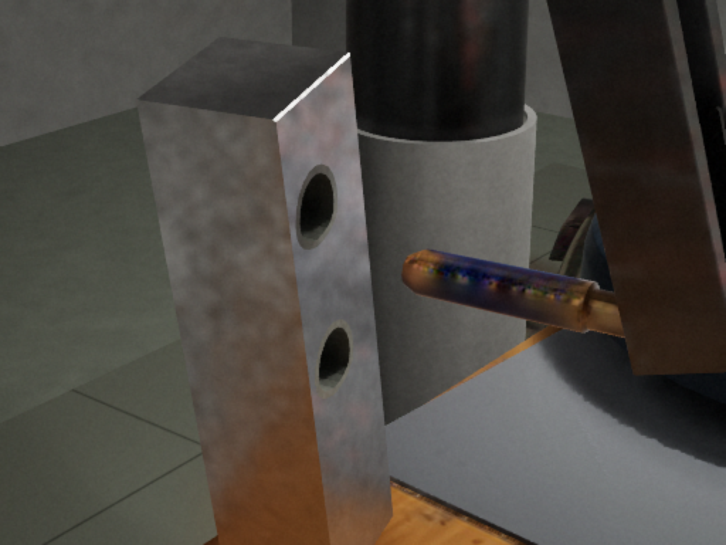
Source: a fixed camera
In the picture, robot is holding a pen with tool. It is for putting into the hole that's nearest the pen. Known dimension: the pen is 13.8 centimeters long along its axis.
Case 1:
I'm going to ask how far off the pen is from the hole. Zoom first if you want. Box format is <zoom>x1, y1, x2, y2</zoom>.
<zoom>180, 0, 600, 420</zoom>
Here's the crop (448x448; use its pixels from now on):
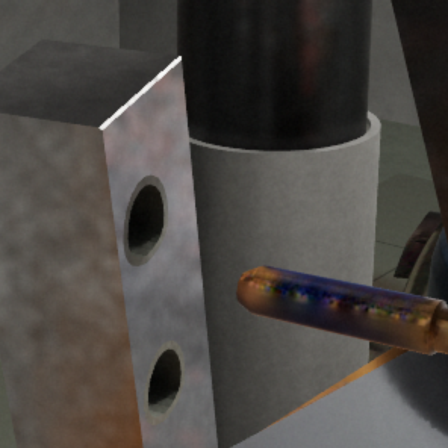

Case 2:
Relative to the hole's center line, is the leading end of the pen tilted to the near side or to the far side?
far side

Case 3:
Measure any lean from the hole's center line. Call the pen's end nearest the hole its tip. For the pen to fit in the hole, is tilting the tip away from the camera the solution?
No

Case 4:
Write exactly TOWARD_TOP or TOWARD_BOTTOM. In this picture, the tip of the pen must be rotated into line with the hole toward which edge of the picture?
TOWARD_BOTTOM

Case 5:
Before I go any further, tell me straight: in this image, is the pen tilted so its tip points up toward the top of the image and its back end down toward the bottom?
Yes

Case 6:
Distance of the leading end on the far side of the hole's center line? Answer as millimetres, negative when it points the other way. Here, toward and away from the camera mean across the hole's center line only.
6.0

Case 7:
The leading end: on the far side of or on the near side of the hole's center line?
far side
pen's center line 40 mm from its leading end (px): (409, 324)
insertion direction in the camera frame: [-0.90, -0.17, 0.41]
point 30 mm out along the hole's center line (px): (266, 243)

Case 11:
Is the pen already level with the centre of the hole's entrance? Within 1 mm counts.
no
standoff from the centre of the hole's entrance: 24.3 mm
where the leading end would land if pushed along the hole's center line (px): (149, 269)
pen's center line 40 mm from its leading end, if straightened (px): (412, 319)
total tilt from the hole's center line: 3°
